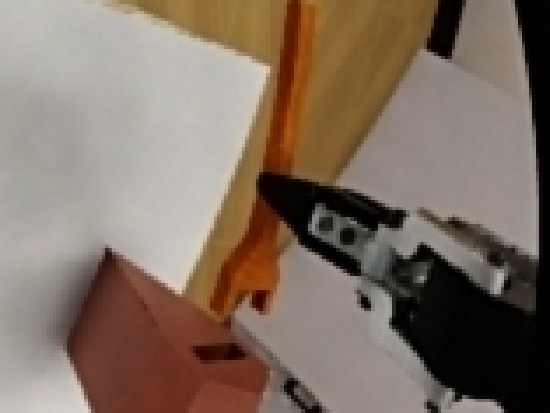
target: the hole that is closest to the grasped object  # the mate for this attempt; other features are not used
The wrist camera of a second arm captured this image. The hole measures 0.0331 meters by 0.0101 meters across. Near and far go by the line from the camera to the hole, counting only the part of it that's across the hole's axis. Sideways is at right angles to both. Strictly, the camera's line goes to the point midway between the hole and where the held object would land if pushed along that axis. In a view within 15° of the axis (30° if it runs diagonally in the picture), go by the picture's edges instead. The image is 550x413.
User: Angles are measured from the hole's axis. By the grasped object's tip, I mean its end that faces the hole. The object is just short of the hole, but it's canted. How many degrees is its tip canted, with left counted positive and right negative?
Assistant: -9°

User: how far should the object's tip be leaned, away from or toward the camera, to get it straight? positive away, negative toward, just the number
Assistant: +3°

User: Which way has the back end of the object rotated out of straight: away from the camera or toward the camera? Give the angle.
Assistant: Away from the camera, 3°

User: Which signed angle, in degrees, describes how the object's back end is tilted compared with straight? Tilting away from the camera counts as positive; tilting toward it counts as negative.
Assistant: +3°
